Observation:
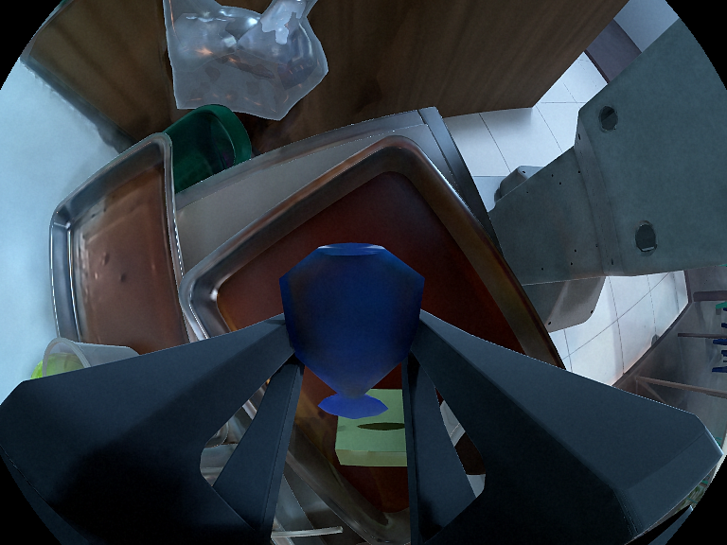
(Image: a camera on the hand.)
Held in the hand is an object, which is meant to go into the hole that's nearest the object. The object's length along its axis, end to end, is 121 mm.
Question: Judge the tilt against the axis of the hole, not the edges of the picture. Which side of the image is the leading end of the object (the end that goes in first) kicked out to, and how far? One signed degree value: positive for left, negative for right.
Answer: 2.2°

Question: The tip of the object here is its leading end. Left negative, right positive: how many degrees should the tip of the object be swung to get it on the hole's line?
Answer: 2.2°

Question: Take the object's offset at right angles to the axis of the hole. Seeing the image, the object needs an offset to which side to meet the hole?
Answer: The right

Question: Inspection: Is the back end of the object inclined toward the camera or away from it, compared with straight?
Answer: The back end is inclined 9.1° toward the camera.

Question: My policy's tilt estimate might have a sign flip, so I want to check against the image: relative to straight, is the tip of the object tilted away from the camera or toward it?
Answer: The tip is tilted away from the camera.

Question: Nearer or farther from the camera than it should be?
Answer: nearer

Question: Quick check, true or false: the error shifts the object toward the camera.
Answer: True
